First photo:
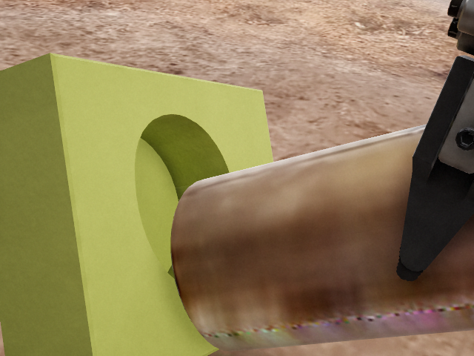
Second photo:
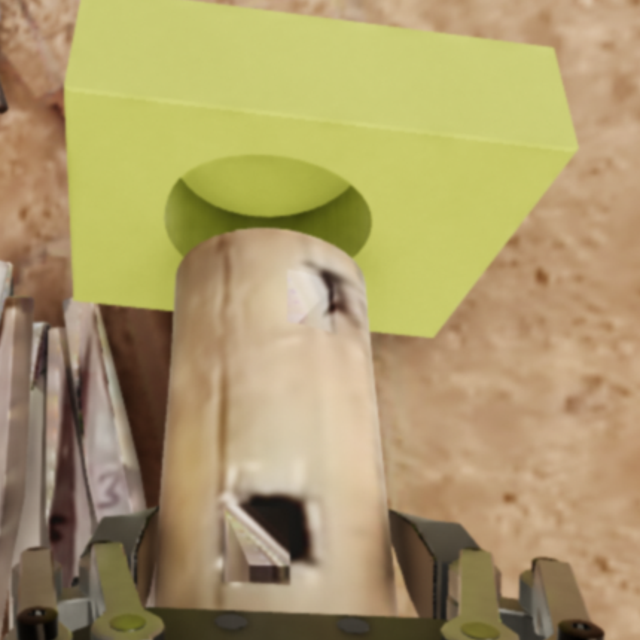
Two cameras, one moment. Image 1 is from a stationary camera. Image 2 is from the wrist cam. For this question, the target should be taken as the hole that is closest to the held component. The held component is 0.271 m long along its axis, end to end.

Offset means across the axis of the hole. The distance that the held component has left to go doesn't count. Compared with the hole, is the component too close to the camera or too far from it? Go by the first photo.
Too far

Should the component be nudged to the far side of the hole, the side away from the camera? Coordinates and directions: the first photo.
No

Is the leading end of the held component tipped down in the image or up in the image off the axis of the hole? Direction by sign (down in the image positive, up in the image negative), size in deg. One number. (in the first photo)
3

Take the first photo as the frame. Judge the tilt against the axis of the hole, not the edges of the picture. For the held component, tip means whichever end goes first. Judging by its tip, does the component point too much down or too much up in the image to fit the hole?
down
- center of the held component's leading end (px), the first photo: [218, 264]
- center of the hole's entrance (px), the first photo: [189, 200]
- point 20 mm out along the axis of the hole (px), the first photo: [235, 192]
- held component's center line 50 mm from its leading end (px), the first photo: [341, 245]
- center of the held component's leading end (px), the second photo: [265, 285]
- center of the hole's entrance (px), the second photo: [262, 227]
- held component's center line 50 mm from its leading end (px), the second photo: [266, 421]
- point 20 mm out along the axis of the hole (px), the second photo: [261, 281]
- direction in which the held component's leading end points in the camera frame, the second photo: [0.04, -0.83, 0.55]
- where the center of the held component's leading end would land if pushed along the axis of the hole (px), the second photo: [265, 274]
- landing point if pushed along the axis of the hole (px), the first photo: [208, 265]

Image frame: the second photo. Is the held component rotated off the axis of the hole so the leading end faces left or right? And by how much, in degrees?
left, 1 degree

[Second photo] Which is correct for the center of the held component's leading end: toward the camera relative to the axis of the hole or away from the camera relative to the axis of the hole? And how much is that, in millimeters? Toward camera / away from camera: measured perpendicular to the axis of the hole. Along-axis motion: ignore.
away, 26.4 mm

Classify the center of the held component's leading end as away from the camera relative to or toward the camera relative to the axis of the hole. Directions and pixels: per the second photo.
away
